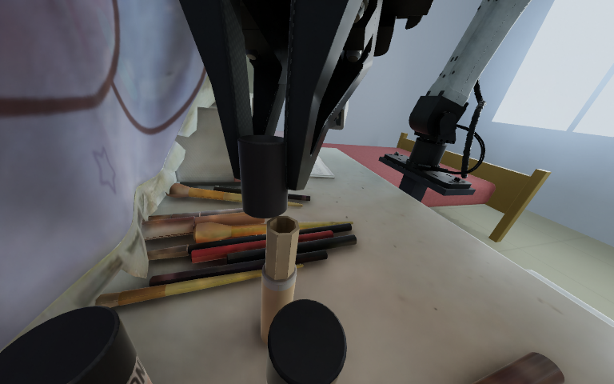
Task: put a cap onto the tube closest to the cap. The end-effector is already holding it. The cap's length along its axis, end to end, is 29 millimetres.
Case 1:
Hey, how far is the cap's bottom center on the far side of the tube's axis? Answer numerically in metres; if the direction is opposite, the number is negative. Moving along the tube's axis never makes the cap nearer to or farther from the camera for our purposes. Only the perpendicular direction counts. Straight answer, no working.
0.0052

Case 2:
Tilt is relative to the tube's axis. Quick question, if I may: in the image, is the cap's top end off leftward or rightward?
It is off 2° leftward.

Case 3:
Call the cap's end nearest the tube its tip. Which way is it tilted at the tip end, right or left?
right

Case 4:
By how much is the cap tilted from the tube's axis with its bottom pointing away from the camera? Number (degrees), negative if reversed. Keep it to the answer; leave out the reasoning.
-3

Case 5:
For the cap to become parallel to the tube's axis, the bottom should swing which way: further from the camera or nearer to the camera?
Further

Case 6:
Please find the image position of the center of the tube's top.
x=283, y=224

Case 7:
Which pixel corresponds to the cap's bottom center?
x=265, y=207

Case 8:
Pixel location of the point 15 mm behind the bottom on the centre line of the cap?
x=265, y=174

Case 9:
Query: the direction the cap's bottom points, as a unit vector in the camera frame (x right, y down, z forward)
[-0.07, 0.91, 0.40]

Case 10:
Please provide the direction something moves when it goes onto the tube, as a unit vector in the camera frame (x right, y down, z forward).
[-0.12, 0.89, 0.44]

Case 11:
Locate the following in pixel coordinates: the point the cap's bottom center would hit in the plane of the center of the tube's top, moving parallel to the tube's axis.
x=265, y=217

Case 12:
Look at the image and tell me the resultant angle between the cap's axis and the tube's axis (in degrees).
4
